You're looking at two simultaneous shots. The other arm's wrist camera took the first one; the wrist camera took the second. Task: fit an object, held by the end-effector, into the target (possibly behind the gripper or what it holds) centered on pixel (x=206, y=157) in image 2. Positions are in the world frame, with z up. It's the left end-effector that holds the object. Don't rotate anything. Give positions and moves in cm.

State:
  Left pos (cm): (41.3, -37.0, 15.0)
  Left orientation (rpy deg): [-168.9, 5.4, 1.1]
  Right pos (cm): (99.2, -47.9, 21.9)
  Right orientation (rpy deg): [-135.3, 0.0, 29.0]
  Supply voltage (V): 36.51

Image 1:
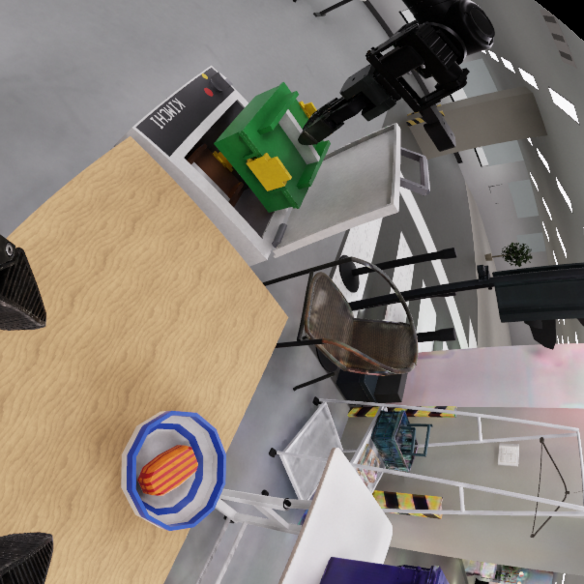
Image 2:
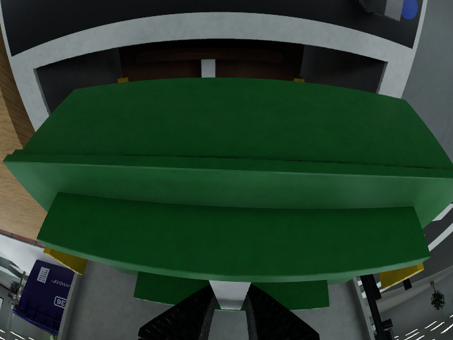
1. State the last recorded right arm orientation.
[-135.3, 0.0, 29.0]
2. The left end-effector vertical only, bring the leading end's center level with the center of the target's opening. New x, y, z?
(41.3, -37.0, 12.9)
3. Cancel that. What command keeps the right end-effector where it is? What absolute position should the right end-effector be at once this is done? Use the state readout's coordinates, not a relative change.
(99.2, -47.9, 21.9)
